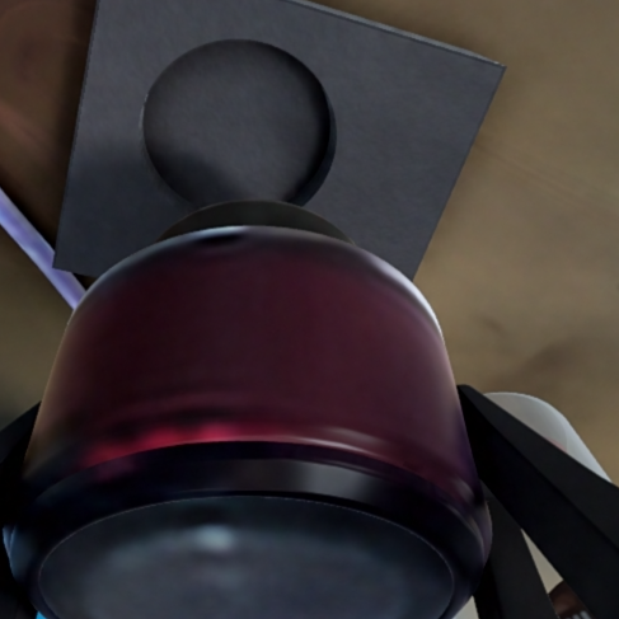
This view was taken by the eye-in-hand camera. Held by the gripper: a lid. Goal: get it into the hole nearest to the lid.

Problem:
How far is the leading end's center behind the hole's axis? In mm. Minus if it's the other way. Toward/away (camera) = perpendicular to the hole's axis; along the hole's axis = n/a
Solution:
+20
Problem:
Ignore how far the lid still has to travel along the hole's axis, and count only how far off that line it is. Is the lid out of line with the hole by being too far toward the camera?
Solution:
No
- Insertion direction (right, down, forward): [-0.06, -0.43, 0.90]
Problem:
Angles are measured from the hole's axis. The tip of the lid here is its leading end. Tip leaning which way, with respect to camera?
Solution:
Toward the camera.
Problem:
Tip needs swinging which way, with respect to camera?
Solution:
Away from the camera.
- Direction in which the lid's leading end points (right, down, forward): [0.01, -0.64, 0.77]
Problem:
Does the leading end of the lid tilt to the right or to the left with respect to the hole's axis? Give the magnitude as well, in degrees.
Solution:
5° right
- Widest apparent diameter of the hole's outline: 198 px
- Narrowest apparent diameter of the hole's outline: 190 px
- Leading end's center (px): (256, 281)
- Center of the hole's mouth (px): (238, 140)
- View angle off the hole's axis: 16°
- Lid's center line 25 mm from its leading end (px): (253, 372)
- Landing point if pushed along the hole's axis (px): (248, 213)
